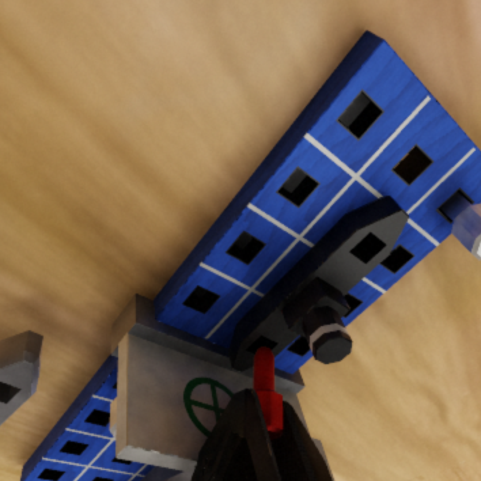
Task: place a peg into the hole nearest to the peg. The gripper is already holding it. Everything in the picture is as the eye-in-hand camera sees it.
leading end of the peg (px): (264, 349)
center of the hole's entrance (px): (262, 346)
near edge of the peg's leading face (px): (262, 345)
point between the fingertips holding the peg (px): (263, 396)
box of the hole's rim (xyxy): [245, 334, 278, 357]
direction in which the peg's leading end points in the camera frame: [0.03, -0.84, 0.54]
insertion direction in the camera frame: [-0.19, -0.67, 0.72]
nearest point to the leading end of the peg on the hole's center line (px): (263, 350)
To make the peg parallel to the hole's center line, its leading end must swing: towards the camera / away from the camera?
away
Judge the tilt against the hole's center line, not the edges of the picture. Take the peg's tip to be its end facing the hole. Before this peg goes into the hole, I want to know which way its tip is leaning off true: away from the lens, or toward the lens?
Toward the lens
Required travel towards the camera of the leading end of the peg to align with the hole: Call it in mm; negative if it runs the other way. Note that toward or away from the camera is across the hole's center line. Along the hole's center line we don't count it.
-0.4
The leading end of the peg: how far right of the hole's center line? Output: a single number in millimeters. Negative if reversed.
0.4
